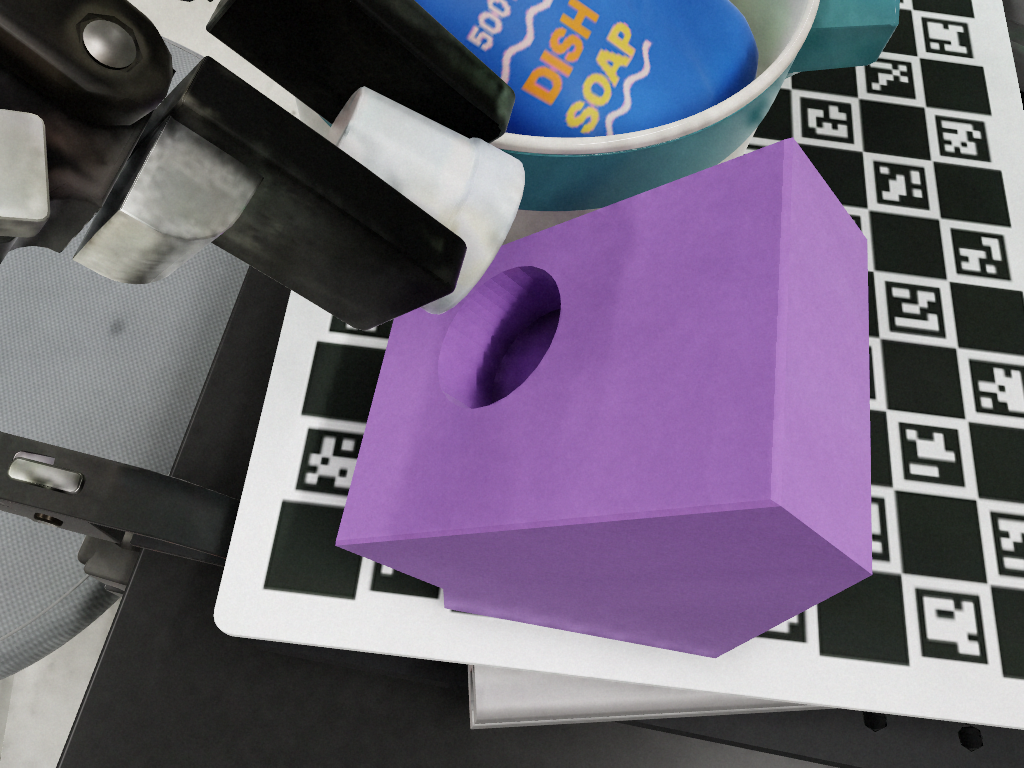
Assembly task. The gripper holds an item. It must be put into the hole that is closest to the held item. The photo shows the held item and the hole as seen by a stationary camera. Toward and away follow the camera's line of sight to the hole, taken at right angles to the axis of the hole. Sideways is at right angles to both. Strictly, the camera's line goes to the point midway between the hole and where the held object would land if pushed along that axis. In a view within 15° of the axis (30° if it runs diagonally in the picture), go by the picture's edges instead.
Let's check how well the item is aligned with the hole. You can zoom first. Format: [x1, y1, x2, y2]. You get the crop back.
[380, 20, 900, 540]
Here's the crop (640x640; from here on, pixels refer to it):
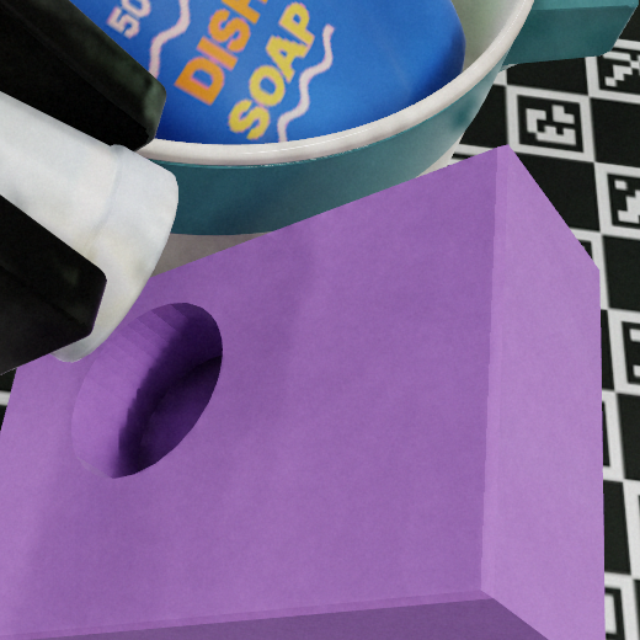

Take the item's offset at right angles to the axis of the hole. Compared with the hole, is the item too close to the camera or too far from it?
Too close

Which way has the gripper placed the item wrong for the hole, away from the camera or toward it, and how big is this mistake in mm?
Toward the camera, 11.3 mm.

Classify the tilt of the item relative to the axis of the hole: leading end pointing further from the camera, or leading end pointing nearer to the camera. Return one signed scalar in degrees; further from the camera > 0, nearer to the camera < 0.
-15

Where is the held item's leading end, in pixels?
(118, 269)

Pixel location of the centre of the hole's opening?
(143, 387)

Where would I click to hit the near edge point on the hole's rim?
(193, 428)

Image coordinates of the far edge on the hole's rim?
(99, 352)

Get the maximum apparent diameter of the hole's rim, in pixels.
199

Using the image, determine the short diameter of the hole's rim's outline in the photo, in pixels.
119

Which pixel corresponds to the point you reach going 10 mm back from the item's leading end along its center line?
(44, 224)

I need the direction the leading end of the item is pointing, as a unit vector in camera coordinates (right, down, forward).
[0.81, 0.43, 0.40]

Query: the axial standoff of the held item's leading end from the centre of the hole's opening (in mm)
21.4

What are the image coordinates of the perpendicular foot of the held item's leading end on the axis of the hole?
(30, 308)

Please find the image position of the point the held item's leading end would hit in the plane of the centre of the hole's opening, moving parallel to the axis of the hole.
(230, 358)

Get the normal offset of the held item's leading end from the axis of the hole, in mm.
15.1
